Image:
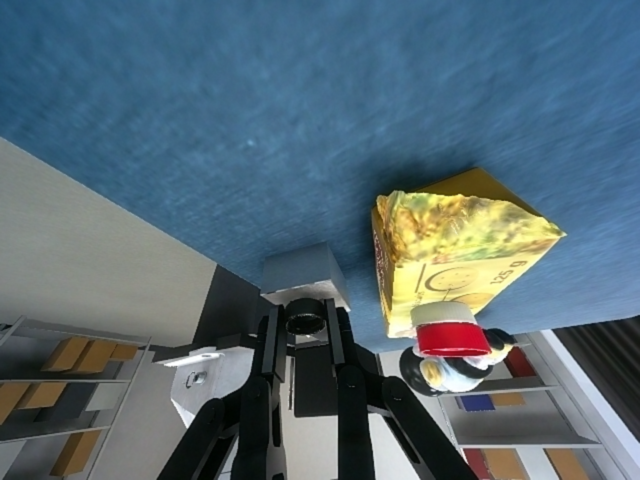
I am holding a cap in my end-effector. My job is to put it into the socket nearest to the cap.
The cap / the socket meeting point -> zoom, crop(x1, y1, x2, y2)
crop(250, 240, 350, 340)
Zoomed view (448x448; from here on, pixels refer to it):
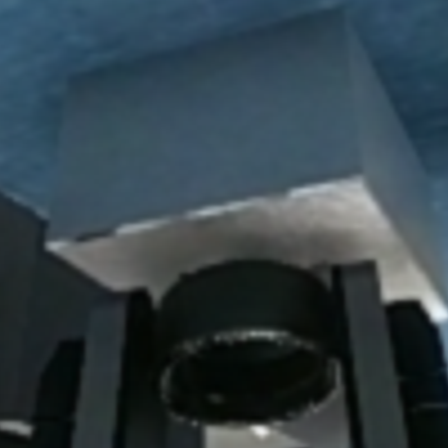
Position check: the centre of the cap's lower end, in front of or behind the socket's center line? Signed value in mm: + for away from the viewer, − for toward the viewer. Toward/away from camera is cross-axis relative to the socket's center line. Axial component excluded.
-8.5
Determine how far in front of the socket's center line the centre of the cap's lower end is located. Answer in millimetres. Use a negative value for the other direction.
8.5
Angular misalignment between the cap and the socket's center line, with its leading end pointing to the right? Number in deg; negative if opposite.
0
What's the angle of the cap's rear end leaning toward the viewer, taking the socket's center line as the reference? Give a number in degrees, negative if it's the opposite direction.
12
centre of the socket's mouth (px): (259,287)
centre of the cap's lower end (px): (246,306)
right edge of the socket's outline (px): (345,283)
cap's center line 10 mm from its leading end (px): (247,370)
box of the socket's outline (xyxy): [171, 253, 345, 317]
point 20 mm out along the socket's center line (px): (263,421)
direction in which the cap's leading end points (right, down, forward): [-0.08, -0.63, 0.77]
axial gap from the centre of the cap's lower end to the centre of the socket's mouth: 5.8 mm
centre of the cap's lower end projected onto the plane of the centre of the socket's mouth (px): (245,268)
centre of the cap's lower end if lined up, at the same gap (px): (260,324)
